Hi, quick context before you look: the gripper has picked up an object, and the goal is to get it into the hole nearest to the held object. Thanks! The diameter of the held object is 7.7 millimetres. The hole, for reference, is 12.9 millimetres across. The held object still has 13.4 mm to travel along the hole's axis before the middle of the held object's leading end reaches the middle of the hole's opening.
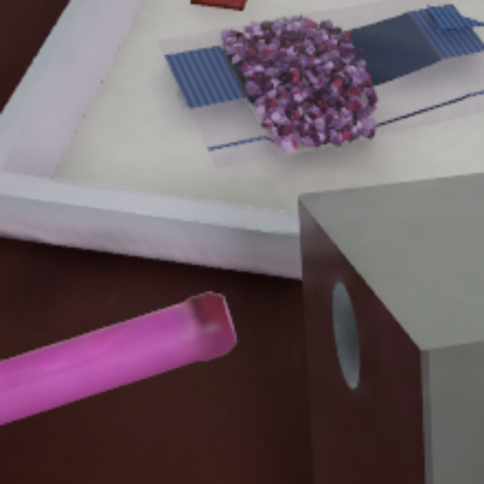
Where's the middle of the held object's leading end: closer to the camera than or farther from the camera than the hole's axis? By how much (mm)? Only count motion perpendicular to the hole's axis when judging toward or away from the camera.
farther, 2 mm

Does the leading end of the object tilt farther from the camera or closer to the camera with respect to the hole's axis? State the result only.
closer

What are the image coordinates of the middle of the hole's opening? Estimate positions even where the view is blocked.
(345, 335)

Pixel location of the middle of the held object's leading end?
(229, 318)

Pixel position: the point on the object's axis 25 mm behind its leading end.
(26, 384)

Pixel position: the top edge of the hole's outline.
(338, 281)

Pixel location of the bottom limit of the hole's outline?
(353, 389)

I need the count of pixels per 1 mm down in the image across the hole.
8.3

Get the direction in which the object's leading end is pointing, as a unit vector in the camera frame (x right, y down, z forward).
[0.95, -0.29, 0.11]

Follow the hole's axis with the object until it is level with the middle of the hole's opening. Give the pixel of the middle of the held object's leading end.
(338, 303)

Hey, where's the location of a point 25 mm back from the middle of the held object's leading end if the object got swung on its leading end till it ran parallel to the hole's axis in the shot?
(15, 349)
